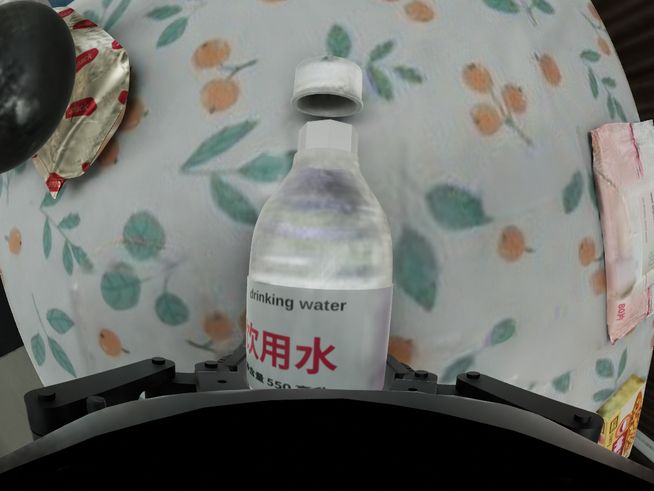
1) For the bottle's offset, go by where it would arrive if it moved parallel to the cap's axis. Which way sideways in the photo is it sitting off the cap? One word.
right

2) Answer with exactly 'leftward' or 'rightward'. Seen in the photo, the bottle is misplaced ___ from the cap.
rightward

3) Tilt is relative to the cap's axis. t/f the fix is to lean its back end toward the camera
false
